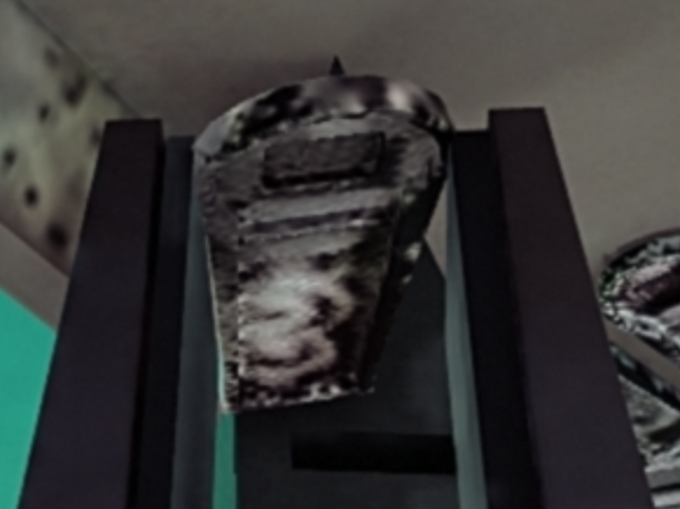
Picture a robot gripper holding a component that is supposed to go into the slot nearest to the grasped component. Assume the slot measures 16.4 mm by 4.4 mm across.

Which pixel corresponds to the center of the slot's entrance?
(375, 452)
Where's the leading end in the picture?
(296, 389)
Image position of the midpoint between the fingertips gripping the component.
(330, 240)
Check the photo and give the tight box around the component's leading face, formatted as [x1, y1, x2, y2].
[218, 363, 373, 416]
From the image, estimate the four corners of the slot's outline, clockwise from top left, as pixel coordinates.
(289, 428), (455, 435), (460, 475), (292, 469)
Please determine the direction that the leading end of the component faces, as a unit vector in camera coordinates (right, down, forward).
[-0.06, 0.50, 0.87]
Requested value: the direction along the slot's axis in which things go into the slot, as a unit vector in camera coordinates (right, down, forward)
[-0.20, 0.64, 0.74]
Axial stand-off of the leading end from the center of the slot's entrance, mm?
2.1 mm
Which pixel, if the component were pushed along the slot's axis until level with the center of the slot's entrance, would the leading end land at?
(292, 401)
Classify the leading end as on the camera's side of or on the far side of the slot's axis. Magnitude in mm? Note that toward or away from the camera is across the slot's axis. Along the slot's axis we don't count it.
1.9 mm to the far side
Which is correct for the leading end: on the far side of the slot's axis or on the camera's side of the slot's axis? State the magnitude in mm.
1.9 mm to the far side
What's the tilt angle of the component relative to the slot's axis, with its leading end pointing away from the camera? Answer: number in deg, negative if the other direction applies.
13
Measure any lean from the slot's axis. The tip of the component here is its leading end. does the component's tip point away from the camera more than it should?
yes
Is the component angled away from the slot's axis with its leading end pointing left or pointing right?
right
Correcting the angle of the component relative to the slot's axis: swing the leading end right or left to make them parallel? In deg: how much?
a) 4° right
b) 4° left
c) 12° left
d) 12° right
b
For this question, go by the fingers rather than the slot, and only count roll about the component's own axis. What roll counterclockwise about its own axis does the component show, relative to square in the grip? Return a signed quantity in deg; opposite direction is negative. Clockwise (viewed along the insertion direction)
9
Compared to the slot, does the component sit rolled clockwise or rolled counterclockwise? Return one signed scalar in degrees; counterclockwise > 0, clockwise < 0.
8
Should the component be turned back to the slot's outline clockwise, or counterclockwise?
clockwise
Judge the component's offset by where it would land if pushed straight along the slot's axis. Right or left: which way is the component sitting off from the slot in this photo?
left
